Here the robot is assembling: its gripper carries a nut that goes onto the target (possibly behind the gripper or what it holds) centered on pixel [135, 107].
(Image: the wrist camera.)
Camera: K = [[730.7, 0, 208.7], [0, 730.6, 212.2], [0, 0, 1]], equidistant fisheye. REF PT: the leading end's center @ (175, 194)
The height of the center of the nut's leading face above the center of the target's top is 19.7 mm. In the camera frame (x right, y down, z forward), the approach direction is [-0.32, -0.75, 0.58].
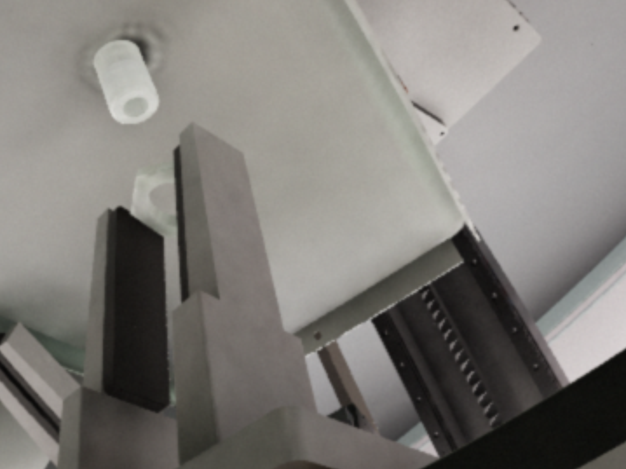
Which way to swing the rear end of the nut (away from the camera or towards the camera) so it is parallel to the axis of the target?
Away

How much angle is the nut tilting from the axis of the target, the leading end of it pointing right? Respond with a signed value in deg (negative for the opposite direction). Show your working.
Leading end at (175, 194)
10 mm back along its center line: (170, 224)
If it were straight, that would be at (189, 231)
The difference has a component of 15.9 px left
At about 5.01 px/mm, that's 15.9 / 5.01 = 3.2 mm
Its rear end leans asin(3.2 / 10) = 19° that way, so its leading end points right
Final answer: 19

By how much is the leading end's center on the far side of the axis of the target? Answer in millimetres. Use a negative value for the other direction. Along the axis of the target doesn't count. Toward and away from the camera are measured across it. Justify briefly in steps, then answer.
Leading end at (175, 194), target at (135, 107)
Gap along the axis ≈ 19.7 mm
Pushed straight on, it lands at (150, 130)
Its miss has a component of 26.4 px away from the camera
Scale that way ≈ 3.13 px/mm
Offset = 26.4 / 3.13 = 8.4 mm
Final answer: 8.4
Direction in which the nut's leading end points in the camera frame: [0.07, -0.63, 0.78]
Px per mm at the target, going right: 4.6
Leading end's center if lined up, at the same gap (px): (160, 172)
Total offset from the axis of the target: 8.5 mm
